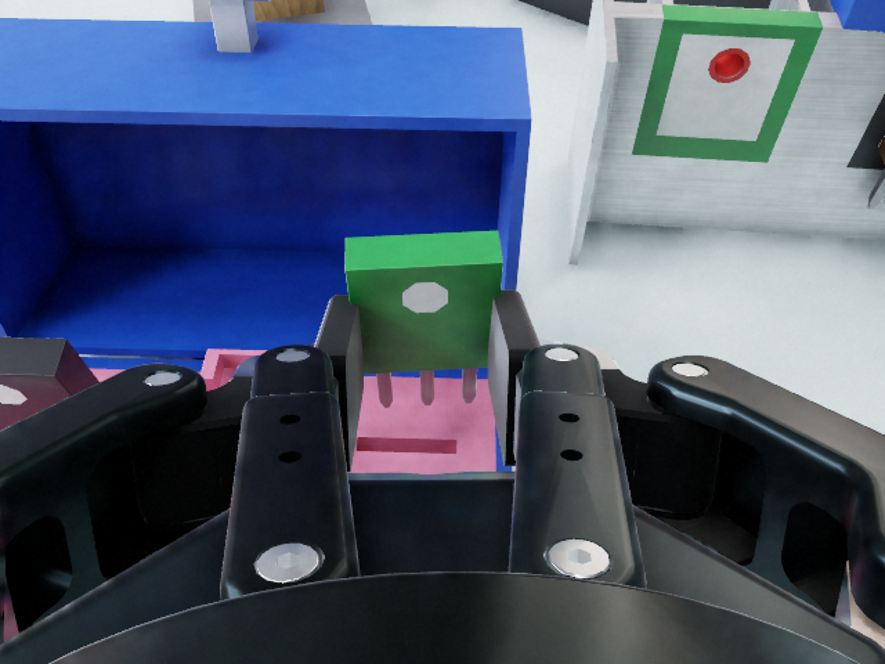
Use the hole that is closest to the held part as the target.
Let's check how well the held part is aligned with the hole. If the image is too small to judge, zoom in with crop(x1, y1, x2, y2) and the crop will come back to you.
crop(230, 220, 560, 550)
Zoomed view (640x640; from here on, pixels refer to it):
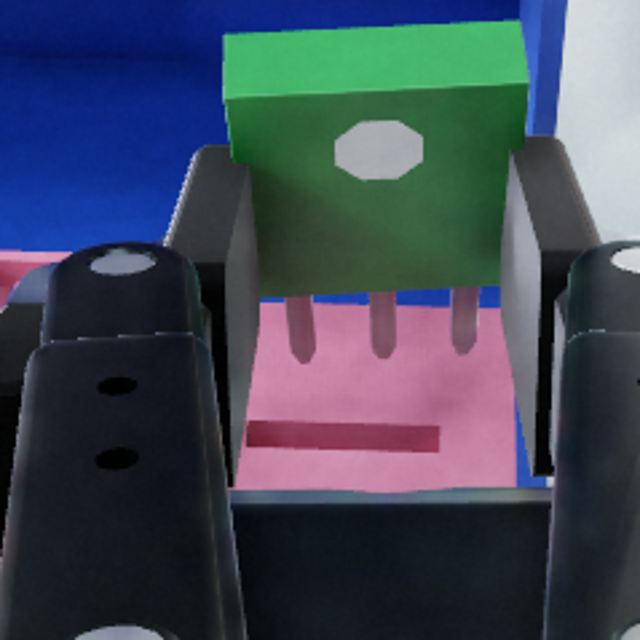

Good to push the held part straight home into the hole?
No. Roll the held part 6° clockwise, as seen from its back end. Move the held part 5.6 mm left and 6.7 mm closer to the camera. Then push it straight in.

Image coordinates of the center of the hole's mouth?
(343, 436)

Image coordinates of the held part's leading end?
(383, 356)

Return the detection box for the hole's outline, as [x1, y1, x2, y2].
[246, 420, 441, 452]

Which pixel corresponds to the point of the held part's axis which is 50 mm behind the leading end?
(376, 85)

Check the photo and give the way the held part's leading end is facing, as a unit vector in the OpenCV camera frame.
[0.00, 0.62, 0.78]

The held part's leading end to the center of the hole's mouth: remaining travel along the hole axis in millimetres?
8.0 mm

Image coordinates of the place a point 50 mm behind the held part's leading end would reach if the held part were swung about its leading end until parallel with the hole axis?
(377, 86)

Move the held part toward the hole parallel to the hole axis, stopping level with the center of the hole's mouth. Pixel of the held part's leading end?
(384, 389)
